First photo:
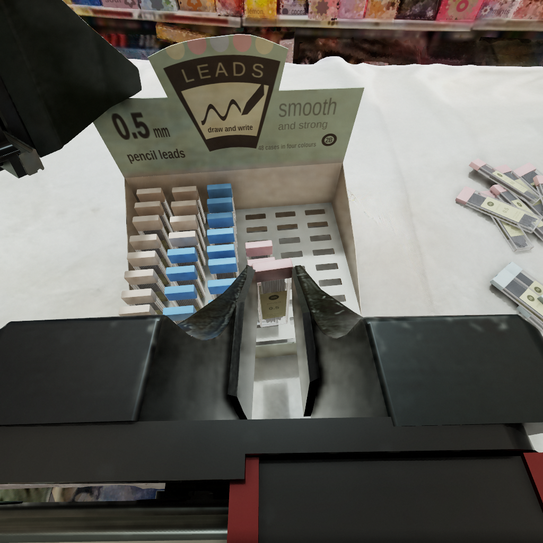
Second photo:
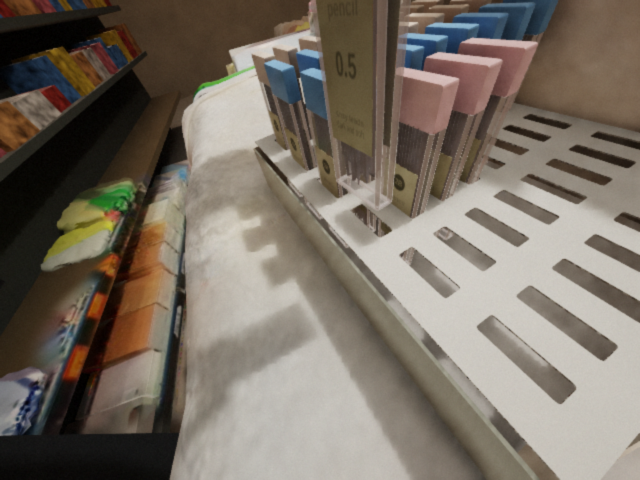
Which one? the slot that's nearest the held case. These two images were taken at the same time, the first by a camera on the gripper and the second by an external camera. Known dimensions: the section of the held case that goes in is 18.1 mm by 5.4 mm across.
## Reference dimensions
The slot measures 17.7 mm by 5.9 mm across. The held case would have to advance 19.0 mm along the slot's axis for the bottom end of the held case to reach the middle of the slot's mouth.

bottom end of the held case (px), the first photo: (273, 322)
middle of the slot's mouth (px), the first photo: (266, 323)
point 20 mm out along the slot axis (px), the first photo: (265, 312)
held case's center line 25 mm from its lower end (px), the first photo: (273, 307)
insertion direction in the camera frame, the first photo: [0.00, 0.50, 0.87]
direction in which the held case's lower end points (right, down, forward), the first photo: [0.01, 0.49, 0.87]
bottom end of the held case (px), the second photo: (361, 192)
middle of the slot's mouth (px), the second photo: (370, 219)
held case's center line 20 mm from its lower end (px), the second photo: (358, 116)
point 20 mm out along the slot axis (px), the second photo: (370, 171)
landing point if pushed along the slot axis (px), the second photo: (362, 236)
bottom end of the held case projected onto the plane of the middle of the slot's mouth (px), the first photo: (273, 331)
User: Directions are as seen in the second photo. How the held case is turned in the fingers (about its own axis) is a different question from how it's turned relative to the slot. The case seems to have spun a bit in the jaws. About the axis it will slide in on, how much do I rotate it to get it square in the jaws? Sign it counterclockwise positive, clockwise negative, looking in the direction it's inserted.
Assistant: -8°
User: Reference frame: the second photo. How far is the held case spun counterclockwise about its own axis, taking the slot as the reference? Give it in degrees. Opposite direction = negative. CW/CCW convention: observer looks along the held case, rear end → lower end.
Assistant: 3
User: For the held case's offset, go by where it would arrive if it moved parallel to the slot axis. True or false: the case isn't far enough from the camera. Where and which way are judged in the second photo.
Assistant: True
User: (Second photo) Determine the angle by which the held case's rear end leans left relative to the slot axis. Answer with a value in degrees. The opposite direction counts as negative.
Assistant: 1
